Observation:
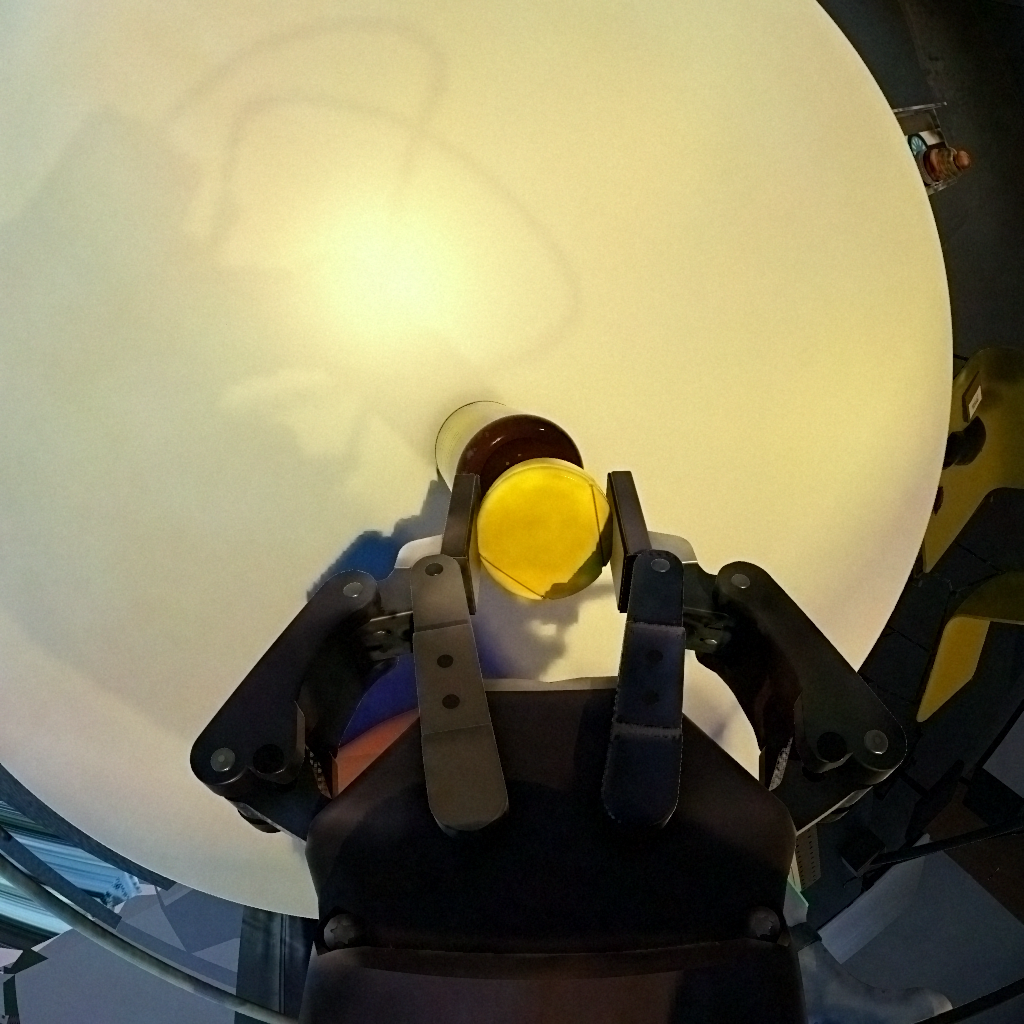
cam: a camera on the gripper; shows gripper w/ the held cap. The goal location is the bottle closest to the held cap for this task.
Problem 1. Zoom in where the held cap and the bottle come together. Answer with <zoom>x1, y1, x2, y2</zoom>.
<zoom>390, 390, 640, 640</zoom>
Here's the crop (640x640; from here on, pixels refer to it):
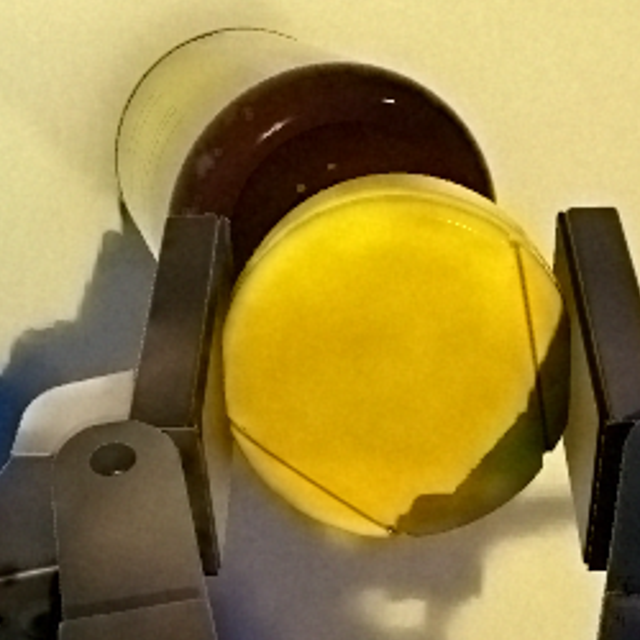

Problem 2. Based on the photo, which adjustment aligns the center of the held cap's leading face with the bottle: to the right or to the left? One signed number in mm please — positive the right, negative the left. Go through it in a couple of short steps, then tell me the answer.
Leading end at (397, 335), bottle at (389, 277)
Gap along the axis ≈ 10.5 mm
Pushed straight on, it lands at (372, 312)
Its miss has a component of 15.8 px to the left
Scale that way ≈ 7.58 px/mm
Offset = 15.8 / 7.58 = 2.1 mm
Answer: +2.1

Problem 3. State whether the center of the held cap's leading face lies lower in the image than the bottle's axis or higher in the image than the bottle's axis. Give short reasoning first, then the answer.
Leading end at (397, 335), bottle at (389, 277)
Gap along the axis ≈ 10.5 mm
Pushed straight on, it lands at (372, 312)
Its miss has a component of 33.8 px toward the bottom of the picture
Scale that way ≈ 7.62 px/mm
Offset = 33.8 / 7.62 = 4.4 mm
Answer: lower

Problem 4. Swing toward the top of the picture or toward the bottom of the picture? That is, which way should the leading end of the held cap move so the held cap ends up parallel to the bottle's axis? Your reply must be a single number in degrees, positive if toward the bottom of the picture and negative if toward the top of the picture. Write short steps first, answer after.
Leading end at (397, 335)
10 mm back along its center line: (397, 362)
If it were straight, that would be at (423, 361)
The difference has a component of 0.3 px toward the bottom of the picture
At about 8.44 px/mm, that's 0.3 / 8.44 = 0.0 mm
Its rear end leans asin(0.0 / 10) = 0° that way
Answer: 0
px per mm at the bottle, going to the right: 7.6
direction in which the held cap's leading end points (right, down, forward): [0.06, -0.28, 0.96]
